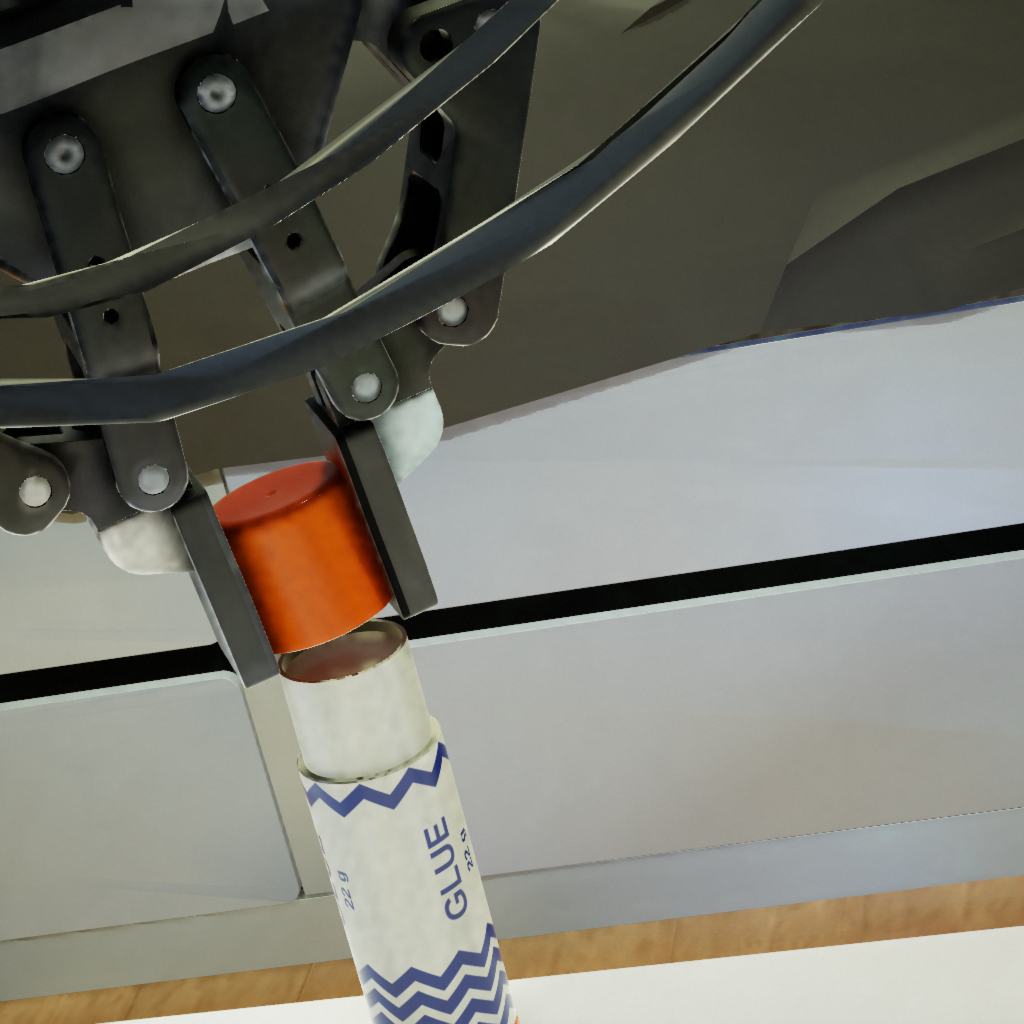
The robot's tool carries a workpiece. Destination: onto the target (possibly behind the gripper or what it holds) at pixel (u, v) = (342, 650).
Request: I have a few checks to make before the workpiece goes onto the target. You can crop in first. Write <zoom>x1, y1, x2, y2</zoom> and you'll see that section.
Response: <zoom>140, 460, 440, 760</zoom>
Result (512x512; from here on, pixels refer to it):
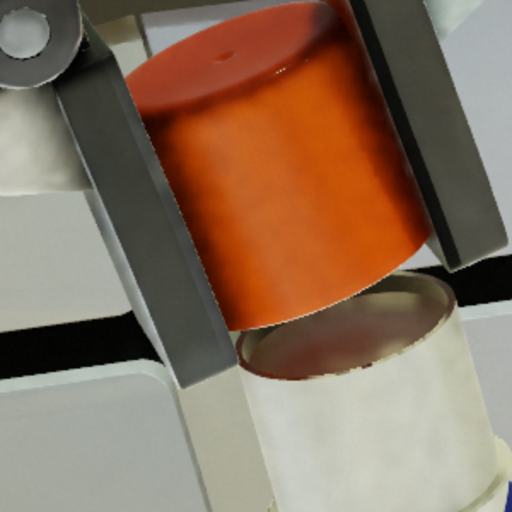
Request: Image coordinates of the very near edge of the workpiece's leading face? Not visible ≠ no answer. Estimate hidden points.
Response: (322,310)
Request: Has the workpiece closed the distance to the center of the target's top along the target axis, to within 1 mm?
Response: no
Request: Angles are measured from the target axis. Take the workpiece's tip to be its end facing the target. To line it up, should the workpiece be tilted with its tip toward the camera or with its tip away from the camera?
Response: Tilt it 4.3° with its tip away from the camera.
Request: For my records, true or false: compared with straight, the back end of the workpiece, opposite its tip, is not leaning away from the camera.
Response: False
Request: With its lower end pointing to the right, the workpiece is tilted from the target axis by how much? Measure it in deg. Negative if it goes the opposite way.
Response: 6.6
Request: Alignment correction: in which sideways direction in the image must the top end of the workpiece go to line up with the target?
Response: Right
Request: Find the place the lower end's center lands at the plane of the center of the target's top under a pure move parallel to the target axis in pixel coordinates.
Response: (327,321)
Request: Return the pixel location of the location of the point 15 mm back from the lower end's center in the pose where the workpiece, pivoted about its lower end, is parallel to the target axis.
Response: (275,136)
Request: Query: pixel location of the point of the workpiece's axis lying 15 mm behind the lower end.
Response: (258,138)
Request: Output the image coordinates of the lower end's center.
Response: (312,267)
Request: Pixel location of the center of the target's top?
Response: (344,324)
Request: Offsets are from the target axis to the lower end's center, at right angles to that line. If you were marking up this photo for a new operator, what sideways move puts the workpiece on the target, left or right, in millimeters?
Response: Right, 1.6 mm
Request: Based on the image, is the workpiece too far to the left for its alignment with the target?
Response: Yes
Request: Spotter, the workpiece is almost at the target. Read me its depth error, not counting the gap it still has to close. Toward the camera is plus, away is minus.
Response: -2.0 mm
